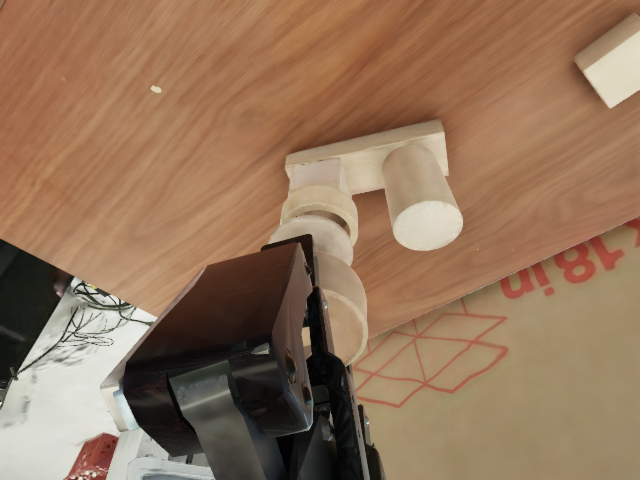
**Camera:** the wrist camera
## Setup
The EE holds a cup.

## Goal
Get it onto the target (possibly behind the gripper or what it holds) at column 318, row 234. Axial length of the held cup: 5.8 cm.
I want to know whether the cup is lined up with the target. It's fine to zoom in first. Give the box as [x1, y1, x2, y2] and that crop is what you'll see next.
[140, 170, 420, 450]
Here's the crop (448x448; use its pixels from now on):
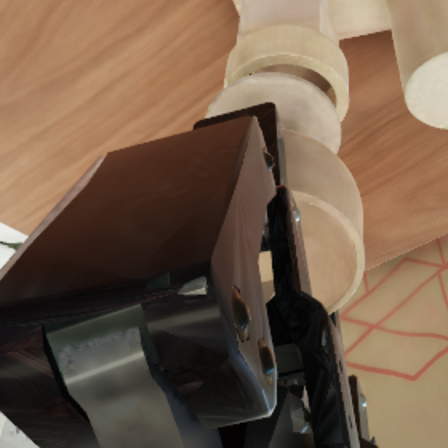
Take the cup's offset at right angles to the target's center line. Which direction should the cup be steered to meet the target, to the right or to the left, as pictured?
It should be steered to the right.
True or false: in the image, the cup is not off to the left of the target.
False
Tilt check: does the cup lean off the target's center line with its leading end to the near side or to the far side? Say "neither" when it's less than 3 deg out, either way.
Far side
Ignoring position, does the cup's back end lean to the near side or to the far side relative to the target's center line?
Near side
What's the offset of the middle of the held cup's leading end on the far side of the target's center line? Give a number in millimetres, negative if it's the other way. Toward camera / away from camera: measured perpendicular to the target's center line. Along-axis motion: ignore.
-2
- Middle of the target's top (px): (285, 102)
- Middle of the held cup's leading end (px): (272, 129)
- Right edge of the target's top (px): (349, 105)
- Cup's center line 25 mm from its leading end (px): (270, 180)
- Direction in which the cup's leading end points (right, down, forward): [0.00, -0.54, 0.84]
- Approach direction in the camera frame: [0.03, -0.71, 0.70]
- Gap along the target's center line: 14 mm
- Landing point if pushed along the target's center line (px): (274, 98)
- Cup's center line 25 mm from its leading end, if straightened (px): (268, 194)
